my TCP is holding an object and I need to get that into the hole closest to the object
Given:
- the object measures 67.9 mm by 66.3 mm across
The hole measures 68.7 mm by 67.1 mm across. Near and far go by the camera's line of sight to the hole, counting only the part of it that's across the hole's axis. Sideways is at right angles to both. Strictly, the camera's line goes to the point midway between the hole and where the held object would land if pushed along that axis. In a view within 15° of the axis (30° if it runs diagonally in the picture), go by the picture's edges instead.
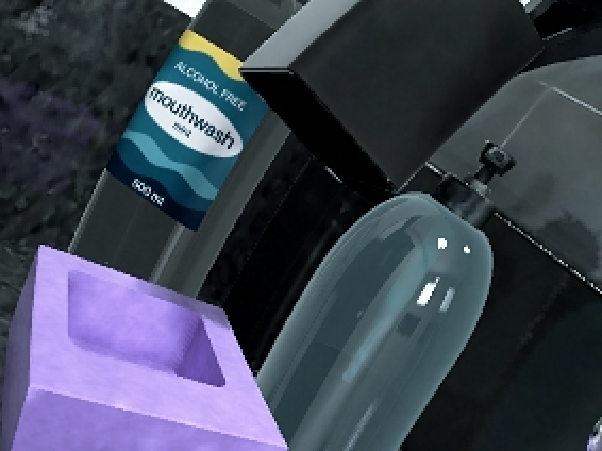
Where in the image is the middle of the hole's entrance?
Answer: (142, 325)

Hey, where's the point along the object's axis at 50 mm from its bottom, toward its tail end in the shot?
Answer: (403, 41)

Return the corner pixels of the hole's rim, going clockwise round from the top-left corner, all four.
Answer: (67, 267), (199, 313), (229, 390), (68, 344)

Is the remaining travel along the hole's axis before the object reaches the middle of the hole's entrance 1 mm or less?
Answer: no

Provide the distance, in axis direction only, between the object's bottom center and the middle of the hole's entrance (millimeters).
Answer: 97.3 mm

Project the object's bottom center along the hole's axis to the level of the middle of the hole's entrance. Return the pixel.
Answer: (189, 341)

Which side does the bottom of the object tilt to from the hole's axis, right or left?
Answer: left

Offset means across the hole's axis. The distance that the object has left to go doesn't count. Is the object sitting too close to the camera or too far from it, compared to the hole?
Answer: Too far

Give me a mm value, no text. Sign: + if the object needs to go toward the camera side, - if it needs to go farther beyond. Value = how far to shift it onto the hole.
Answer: 7.3

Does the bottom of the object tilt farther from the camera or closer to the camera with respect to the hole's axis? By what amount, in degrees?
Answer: closer, 15.0 deg

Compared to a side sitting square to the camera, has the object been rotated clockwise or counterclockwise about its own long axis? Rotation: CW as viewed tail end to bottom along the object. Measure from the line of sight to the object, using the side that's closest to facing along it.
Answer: counterclockwise

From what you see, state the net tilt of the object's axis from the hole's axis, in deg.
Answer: 18.0 deg
